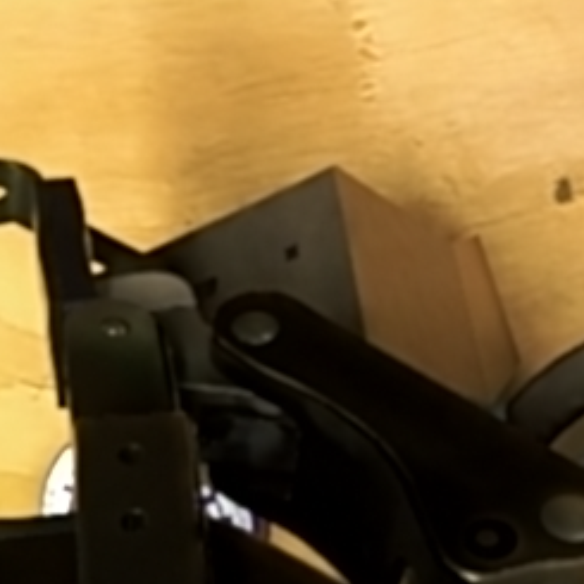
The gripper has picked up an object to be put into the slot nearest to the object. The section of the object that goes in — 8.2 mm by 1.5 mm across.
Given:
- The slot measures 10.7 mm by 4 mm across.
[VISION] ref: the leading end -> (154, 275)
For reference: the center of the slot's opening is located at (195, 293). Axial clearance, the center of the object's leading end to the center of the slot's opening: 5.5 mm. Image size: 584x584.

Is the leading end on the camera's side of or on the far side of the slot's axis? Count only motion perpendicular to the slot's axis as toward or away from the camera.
Far side
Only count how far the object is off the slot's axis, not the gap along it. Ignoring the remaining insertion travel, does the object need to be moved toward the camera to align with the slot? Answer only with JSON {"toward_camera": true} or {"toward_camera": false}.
{"toward_camera": true}
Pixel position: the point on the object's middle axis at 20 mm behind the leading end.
(85, 243)
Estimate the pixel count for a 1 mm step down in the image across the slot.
5.2
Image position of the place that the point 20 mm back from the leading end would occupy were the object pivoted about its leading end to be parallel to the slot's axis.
(84, 242)
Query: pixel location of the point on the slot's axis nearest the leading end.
(177, 285)
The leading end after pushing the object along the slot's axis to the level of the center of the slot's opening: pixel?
(172, 283)
